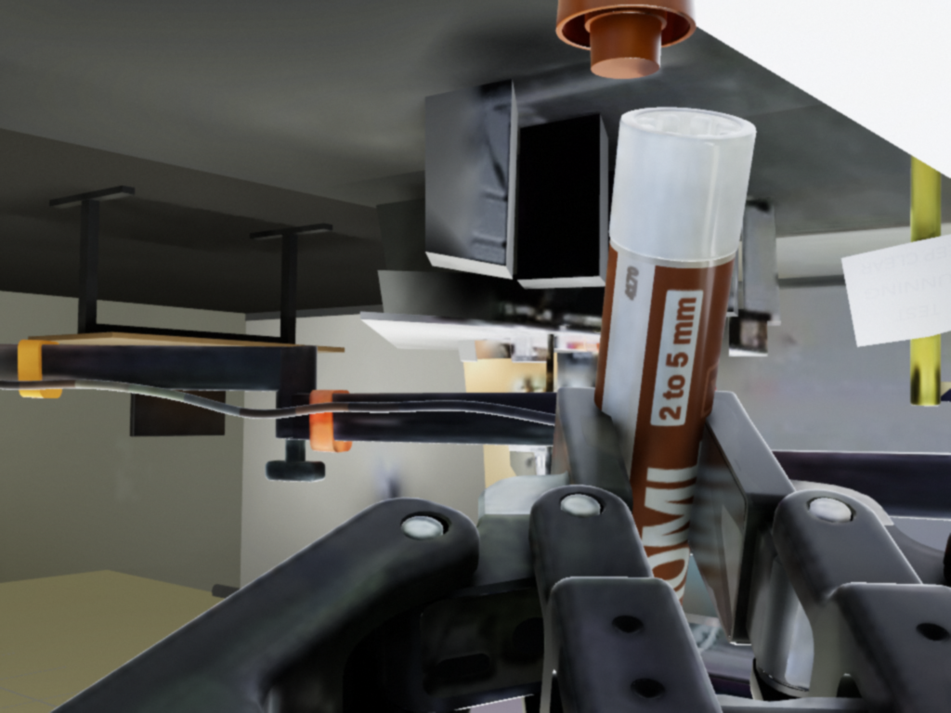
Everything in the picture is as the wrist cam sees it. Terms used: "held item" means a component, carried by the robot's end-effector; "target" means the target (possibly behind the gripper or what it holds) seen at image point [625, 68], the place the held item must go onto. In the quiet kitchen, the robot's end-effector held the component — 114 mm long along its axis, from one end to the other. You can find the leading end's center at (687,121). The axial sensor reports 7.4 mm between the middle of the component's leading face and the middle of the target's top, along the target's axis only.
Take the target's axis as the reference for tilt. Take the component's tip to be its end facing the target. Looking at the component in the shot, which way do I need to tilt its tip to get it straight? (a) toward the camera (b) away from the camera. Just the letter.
b

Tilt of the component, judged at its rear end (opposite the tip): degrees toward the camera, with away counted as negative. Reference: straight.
-27°

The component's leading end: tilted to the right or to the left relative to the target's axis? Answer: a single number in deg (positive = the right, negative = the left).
6

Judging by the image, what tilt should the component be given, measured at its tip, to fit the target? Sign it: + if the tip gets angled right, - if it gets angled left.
-6°

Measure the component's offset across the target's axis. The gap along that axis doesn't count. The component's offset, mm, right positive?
8 mm

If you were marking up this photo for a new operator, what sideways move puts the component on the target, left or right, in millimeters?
Left, 8 mm

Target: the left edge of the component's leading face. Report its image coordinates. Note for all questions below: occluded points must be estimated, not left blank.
(620,116)

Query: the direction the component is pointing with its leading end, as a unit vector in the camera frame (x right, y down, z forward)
[0.04, -0.90, -0.43]

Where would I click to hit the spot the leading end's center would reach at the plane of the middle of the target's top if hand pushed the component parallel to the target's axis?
(688,66)

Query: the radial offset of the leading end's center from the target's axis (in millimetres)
8 mm
